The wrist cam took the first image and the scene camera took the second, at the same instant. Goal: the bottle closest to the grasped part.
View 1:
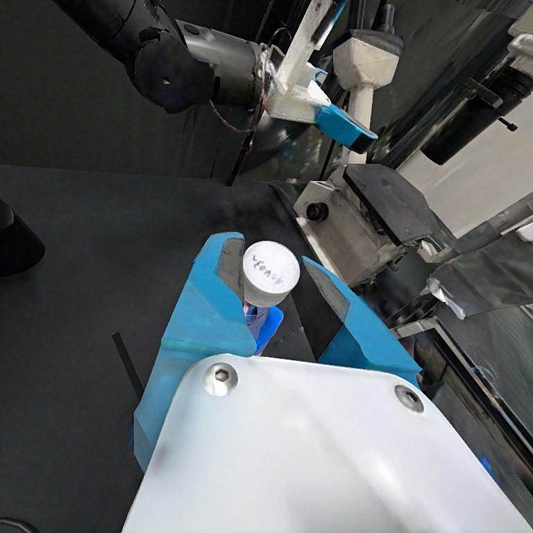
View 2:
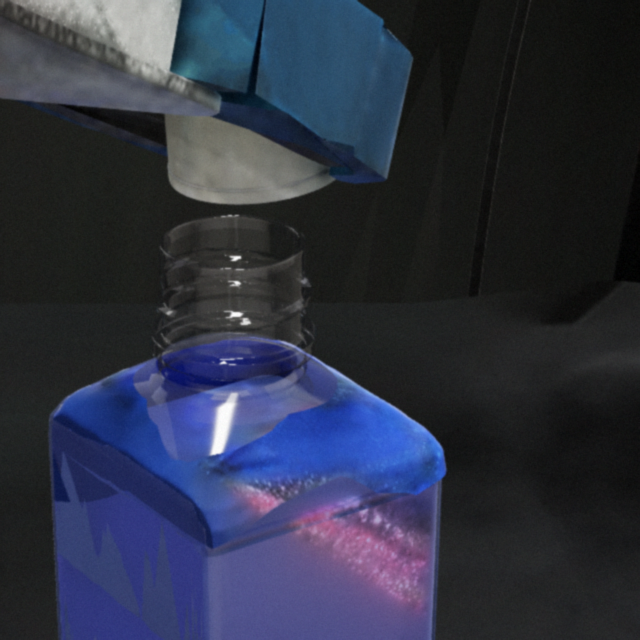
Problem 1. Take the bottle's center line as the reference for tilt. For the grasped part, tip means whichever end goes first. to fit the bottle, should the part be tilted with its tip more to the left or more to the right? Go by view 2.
left

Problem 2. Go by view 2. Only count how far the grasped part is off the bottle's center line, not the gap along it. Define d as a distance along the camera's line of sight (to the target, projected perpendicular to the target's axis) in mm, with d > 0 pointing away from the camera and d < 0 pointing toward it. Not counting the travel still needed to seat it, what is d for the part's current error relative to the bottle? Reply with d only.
4.1

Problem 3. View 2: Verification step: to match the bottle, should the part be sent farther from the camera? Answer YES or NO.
NO

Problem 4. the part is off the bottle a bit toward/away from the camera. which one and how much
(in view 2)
away, 4.1 mm

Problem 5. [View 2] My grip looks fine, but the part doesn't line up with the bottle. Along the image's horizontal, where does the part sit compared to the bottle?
To the right of it.
